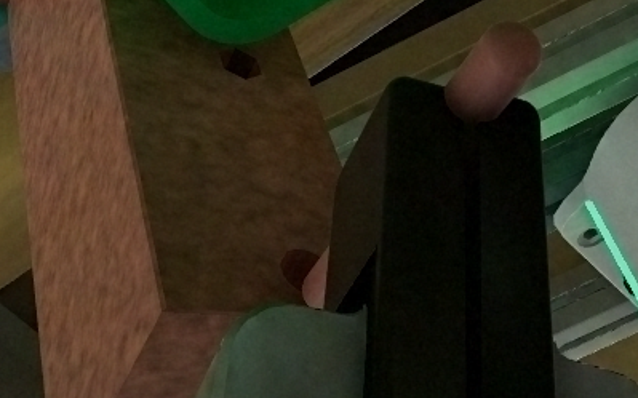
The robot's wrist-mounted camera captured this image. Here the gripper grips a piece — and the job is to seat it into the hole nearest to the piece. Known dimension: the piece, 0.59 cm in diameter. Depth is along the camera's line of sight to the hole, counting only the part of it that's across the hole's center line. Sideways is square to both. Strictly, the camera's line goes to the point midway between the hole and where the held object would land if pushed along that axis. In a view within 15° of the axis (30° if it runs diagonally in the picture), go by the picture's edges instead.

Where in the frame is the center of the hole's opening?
(307,272)
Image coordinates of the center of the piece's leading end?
(319,295)
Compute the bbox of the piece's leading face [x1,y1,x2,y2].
[299, 275, 340, 316]
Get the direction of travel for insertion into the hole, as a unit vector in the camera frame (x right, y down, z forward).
[-0.41, 0.76, 0.50]
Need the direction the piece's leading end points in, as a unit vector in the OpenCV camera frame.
[-0.28, 0.54, 0.79]
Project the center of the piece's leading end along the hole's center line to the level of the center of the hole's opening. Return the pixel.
(314,302)
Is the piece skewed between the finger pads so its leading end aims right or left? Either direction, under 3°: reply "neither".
neither
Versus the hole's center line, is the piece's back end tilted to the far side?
no
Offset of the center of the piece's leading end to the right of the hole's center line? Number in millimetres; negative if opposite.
3.1
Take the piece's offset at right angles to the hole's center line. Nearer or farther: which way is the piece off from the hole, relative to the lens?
Nearer
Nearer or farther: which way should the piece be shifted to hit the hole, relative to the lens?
Farther
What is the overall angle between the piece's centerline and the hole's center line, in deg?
22°
